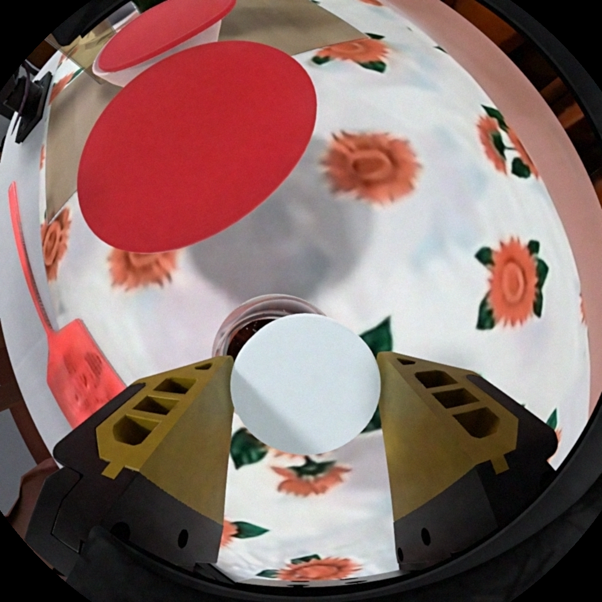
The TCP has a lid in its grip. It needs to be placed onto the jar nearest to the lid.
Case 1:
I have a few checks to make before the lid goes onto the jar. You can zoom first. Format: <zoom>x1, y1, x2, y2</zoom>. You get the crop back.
<zoom>120, 190, 420, 490</zoom>
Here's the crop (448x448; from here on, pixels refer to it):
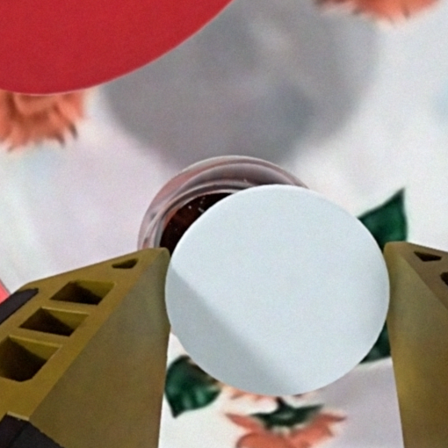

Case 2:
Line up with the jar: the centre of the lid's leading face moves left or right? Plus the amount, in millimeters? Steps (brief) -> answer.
Leading end at (277, 289), jar at (225, 276)
Gap along the axis ≈ 2.4 mm
Pushed straight on, it lands at (277, 286)
Its miss has a component of 53.2 px right
Scale that way ≈ 3.65 px/mm
Offset = 53.2 / 3.65 = 14.6 mm
Final answer: 14.6 mm left

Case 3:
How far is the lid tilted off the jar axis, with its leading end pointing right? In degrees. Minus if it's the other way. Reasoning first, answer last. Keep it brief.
Leading end at (277, 289)
10 mm back along its center line: (277, 302)
If it were straight, that would be at (277, 303)
The difference has a component of 0.2 px right
At about 4.1 px/mm, that's 0.2 / 4.1 = 0.0 mm
Its back end leans asin(0.0 / 10) = 0° that way
Final answer: 0

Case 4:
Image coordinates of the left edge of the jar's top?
(137, 253)

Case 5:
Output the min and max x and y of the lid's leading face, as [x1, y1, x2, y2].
[174, 185, 380, 377]

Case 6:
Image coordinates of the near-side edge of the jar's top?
(244, 185)

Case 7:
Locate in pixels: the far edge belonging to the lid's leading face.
(255, 375)

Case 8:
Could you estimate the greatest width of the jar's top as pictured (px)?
183

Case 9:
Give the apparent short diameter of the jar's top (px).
170

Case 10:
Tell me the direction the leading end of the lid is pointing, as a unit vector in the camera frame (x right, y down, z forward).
[0.01, -0.01, 1.00]

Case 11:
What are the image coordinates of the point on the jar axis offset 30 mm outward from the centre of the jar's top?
(204, 320)

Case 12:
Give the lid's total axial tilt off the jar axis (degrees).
1

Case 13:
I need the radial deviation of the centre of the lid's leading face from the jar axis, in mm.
14.6
